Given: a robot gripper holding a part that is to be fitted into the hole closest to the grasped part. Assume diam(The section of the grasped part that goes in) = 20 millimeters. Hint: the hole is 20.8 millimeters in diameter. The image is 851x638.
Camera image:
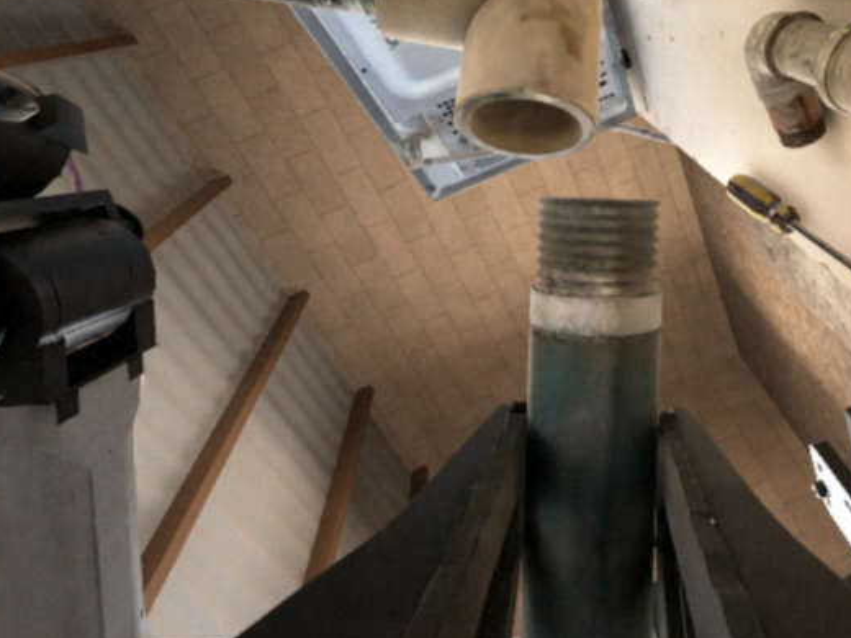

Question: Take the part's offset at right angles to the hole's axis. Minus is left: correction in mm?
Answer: -14 mm
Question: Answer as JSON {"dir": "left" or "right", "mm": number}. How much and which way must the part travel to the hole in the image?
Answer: {"dir": "left", "mm": 14}
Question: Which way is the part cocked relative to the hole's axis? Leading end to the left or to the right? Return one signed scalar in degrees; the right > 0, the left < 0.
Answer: -2
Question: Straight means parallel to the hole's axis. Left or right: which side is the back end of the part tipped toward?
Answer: Right
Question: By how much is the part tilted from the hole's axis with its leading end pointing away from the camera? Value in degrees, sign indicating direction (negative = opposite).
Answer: -21
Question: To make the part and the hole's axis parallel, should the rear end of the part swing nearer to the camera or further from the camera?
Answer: nearer
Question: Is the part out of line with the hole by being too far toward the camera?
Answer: Yes
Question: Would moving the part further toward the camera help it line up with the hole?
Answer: No
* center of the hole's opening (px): (525, 129)
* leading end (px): (598, 198)
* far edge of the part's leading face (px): (594, 199)
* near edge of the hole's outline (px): (524, 100)
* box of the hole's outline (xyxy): [469, 100, 580, 154]
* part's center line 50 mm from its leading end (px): (589, 506)
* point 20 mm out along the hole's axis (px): (516, 228)
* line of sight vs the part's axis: 89°
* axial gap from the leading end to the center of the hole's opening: 18 mm
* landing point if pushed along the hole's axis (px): (602, 104)
